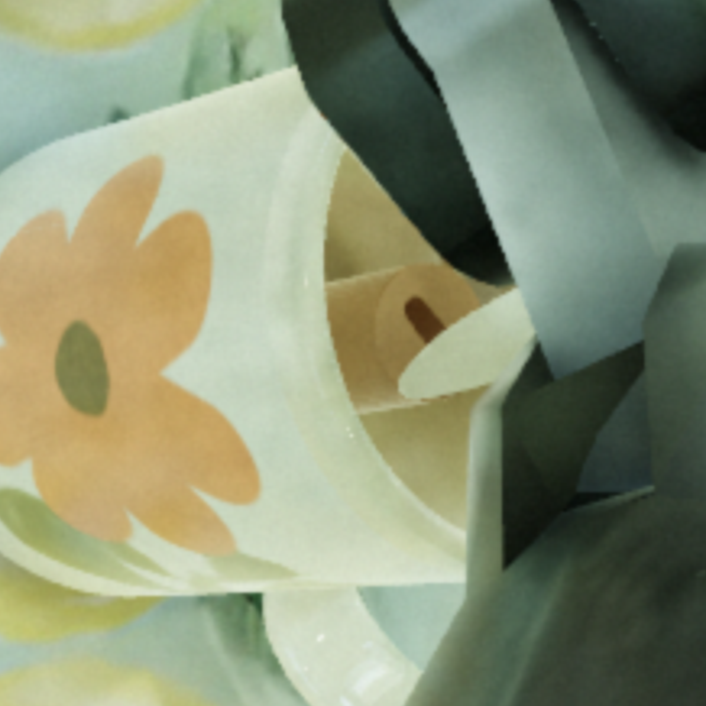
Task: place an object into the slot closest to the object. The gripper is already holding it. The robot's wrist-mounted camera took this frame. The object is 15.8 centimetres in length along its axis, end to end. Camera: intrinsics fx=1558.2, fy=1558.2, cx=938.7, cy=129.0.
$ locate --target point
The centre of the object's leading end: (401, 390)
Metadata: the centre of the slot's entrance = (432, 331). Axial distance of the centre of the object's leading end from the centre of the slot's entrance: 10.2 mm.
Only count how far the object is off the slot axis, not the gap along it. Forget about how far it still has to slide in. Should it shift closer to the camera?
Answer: No

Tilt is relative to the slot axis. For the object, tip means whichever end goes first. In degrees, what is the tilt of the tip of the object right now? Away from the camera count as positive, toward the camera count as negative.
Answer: -4°

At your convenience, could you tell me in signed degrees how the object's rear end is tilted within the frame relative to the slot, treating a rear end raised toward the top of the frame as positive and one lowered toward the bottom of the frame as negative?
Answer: +13°

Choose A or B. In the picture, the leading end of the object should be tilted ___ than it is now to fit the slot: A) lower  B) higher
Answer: B
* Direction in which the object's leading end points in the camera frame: [-0.81, 0.42, 0.41]
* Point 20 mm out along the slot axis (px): (516, 315)
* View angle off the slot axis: 41°
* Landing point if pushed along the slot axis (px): (358, 397)
